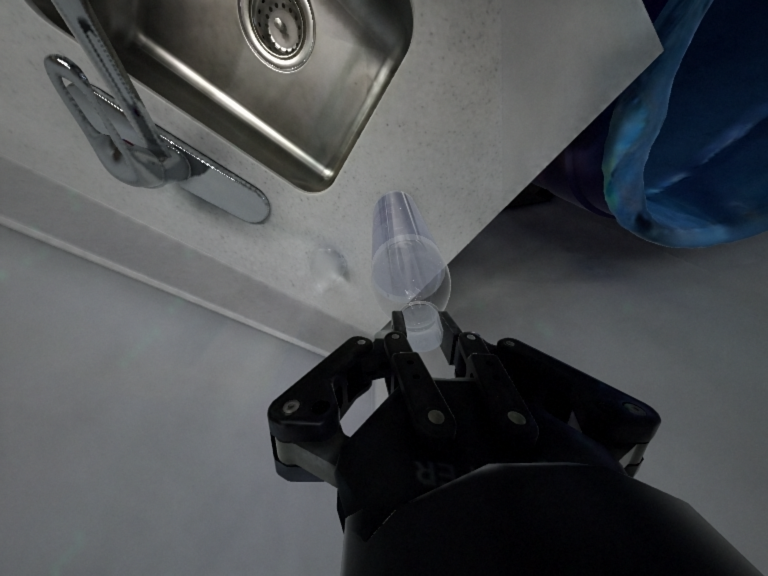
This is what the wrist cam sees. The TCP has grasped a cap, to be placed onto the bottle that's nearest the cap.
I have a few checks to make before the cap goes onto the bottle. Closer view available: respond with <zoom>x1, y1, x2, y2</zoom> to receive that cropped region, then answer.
<zoom>360, 260, 460, 360</zoom>
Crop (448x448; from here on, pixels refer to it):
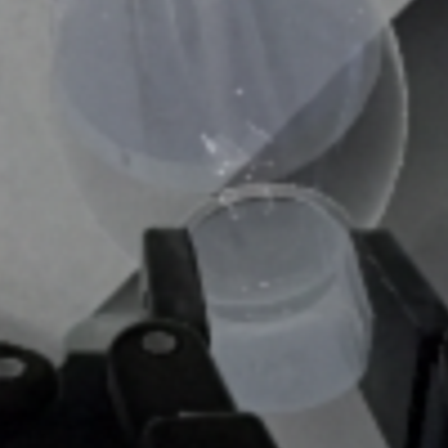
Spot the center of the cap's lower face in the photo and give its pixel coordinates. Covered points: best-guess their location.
(264, 269)
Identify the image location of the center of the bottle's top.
(262, 269)
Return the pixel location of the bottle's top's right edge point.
(362, 249)
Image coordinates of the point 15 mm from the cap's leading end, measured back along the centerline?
(277, 338)
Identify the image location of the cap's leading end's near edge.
(249, 202)
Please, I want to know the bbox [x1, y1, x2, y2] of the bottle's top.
[162, 191, 361, 339]
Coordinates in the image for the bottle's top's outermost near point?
(245, 193)
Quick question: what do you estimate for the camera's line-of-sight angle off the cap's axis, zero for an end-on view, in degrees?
44.7°
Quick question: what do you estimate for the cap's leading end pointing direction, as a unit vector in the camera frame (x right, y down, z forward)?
[-0.01, -0.59, 0.81]
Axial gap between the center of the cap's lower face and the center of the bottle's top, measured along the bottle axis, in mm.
1.9 mm
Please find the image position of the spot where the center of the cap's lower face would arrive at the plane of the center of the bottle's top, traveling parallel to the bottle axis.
(262, 261)
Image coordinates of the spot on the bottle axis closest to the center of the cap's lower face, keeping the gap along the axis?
(264, 277)
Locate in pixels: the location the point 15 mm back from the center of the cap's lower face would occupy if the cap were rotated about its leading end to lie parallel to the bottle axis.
(279, 337)
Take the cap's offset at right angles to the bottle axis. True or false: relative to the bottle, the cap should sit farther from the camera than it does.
True
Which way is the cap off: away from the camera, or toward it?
toward
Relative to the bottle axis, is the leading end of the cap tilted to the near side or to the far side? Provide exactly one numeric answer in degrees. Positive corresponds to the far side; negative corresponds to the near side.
-0.8
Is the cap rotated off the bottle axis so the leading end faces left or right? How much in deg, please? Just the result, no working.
Right, 1.4°
